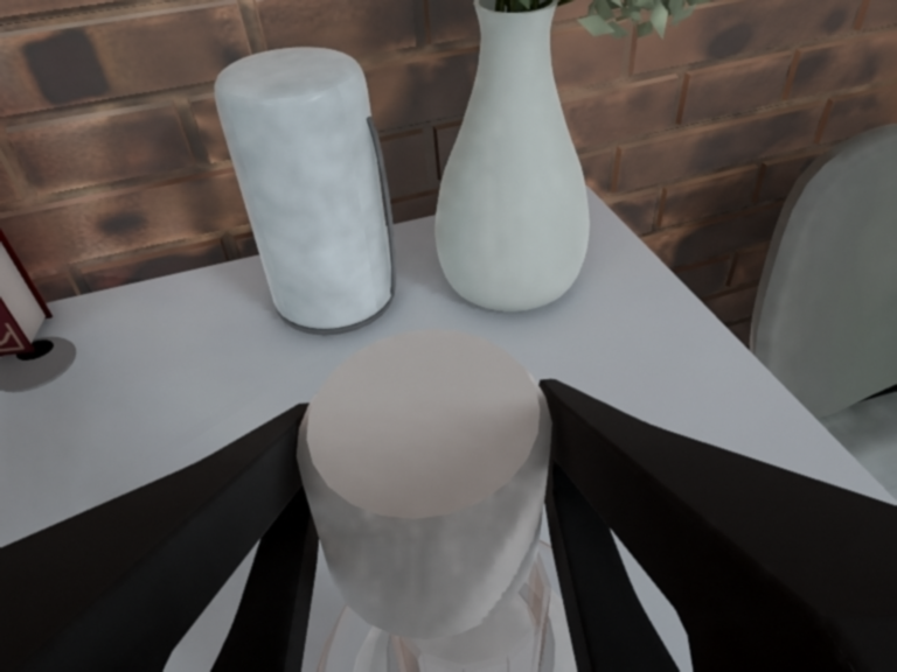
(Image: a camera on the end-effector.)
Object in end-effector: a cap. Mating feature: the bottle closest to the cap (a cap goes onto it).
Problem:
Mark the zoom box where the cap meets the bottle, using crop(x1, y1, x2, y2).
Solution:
crop(250, 312, 610, 672)
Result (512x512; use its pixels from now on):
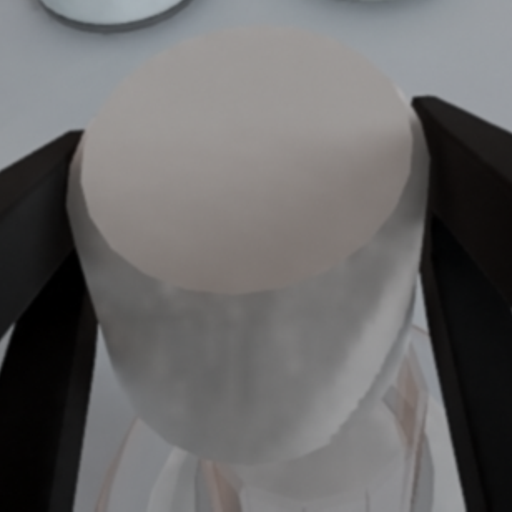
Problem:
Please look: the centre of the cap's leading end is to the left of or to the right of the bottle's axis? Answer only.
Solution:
Left
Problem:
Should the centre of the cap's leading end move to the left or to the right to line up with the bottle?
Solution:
Right
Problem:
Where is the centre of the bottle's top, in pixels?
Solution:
(307, 388)
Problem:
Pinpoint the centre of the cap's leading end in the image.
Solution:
(260, 303)
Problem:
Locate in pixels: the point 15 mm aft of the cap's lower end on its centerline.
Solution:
(254, 229)
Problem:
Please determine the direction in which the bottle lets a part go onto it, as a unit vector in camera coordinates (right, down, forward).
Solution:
[0.05, 0.74, 0.67]
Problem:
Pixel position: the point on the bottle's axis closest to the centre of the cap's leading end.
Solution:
(301, 296)
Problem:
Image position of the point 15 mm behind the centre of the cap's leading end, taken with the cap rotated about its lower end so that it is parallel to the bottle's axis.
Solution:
(251, 228)
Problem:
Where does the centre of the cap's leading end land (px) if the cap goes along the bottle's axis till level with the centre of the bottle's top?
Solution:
(271, 394)
